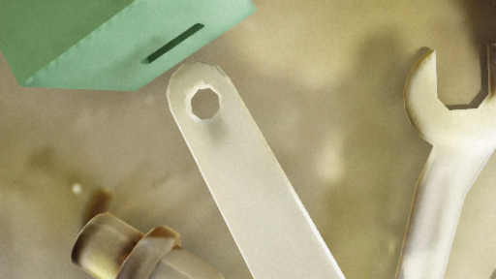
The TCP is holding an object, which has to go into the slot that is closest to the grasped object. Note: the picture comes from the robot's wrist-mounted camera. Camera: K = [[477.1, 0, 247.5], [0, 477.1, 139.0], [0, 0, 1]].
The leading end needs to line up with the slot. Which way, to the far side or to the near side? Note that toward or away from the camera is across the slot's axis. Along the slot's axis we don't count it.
Far side

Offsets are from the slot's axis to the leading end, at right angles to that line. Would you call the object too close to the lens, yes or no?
Yes

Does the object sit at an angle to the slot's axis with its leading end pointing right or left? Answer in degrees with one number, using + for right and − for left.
1

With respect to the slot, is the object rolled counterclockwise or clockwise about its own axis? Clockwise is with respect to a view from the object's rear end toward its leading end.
Clockwise

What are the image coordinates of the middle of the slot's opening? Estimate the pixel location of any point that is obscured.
[172, 44]

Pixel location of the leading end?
[184, 65]

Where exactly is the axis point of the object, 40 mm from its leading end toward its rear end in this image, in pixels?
[269, 224]

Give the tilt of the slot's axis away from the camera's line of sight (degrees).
72 degrees

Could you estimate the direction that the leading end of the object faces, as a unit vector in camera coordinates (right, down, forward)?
[-0.47, -0.88, 0.07]

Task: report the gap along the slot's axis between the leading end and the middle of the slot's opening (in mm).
9 mm

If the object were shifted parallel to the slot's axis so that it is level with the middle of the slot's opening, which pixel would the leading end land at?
[164, 29]

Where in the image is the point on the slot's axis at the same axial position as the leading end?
[189, 76]

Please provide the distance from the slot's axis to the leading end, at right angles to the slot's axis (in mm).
12 mm
